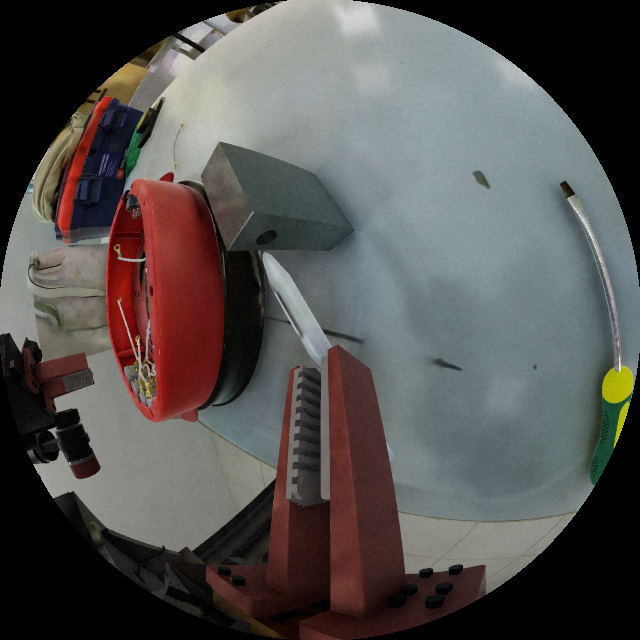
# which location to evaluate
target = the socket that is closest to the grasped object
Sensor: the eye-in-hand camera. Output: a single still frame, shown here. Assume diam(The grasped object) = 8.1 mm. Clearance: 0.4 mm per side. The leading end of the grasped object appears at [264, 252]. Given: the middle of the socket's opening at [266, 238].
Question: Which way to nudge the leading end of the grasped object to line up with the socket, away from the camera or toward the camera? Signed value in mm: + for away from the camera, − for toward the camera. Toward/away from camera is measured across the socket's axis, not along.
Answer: -2.3
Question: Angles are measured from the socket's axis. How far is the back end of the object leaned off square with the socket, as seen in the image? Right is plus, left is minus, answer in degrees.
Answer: 3°
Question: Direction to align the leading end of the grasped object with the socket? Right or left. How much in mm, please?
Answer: 3.3 mm right
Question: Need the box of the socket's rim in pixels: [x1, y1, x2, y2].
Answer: [255, 230, 277, 245]
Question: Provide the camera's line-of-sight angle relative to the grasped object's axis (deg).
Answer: 61
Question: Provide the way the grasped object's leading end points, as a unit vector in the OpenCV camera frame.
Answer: [-0.51, -0.86, 0.11]
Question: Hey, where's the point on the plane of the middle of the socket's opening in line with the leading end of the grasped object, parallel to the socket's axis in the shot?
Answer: [260, 244]
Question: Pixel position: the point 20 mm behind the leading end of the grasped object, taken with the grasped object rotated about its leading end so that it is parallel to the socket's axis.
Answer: [286, 297]
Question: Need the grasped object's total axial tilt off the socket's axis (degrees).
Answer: 3
